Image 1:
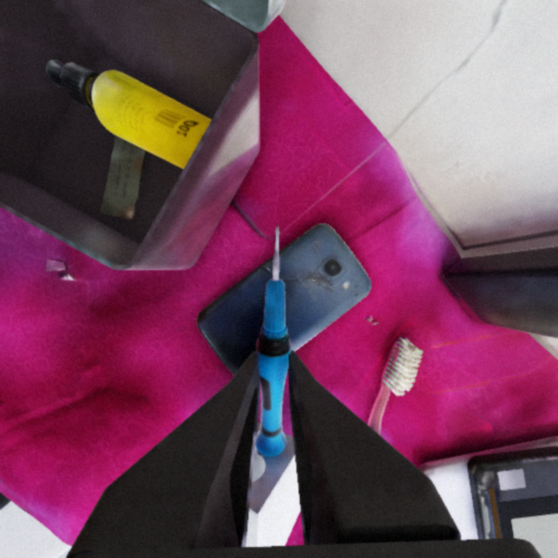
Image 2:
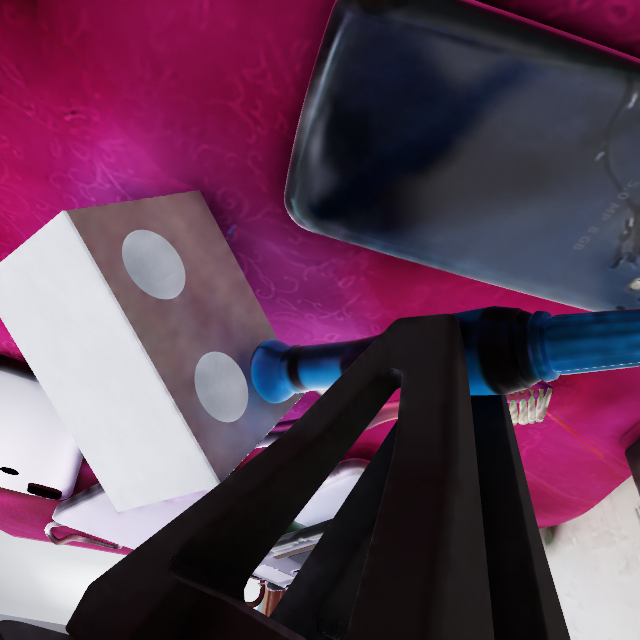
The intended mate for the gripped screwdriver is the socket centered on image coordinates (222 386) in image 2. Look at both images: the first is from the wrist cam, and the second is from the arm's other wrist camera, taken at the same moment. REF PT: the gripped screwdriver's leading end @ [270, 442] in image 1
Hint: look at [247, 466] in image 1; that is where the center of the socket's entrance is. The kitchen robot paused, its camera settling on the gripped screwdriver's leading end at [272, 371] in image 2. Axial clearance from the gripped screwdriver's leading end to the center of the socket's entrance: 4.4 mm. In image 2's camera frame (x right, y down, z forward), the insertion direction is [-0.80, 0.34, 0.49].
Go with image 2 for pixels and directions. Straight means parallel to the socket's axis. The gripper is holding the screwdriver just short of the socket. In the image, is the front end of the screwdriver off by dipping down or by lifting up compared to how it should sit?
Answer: up
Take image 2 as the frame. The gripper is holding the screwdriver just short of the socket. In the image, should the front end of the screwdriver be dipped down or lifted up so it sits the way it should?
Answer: down
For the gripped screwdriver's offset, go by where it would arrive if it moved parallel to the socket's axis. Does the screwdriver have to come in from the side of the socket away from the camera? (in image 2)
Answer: Yes
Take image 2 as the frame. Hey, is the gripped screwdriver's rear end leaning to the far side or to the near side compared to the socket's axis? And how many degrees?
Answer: 11 degrees to the near side
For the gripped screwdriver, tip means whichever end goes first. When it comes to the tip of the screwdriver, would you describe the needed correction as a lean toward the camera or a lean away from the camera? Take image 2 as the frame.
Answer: Toward
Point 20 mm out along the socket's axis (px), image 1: [248, 428]
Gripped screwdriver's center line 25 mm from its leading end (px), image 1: [271, 407]
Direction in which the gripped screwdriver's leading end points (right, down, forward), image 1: [-0.03, 0.96, 0.28]
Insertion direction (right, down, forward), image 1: [-0.02, 1.00, 0.01]
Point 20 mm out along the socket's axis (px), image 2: [283, 362]
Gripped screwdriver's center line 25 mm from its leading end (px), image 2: [343, 364]
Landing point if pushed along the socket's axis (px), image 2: [260, 375]
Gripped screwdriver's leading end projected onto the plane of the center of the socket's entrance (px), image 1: [270, 449]
